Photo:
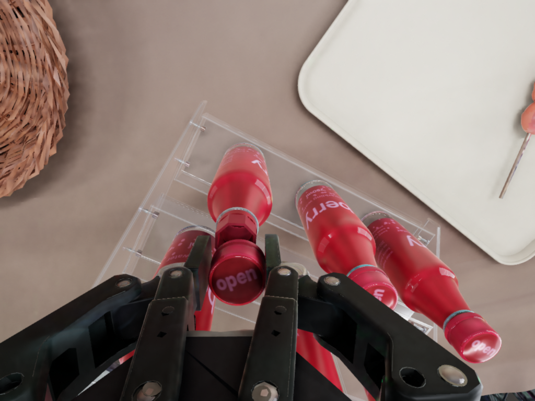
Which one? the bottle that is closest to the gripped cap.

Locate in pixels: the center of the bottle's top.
[235, 241]
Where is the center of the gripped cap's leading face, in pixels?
[239, 265]
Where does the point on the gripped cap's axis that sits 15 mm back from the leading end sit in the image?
[237, 278]
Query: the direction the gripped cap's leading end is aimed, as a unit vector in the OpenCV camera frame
[-0.04, -0.23, 0.97]
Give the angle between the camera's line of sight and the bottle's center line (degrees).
27.9°
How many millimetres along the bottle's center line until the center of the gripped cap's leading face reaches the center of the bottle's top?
9 mm
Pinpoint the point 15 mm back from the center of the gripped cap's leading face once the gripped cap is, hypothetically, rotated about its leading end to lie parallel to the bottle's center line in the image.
[237, 281]
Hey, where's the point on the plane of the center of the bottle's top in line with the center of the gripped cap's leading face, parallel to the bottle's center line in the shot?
[239, 256]
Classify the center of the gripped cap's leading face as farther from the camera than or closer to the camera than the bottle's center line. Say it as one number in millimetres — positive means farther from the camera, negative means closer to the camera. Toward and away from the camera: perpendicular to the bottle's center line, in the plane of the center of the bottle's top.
9
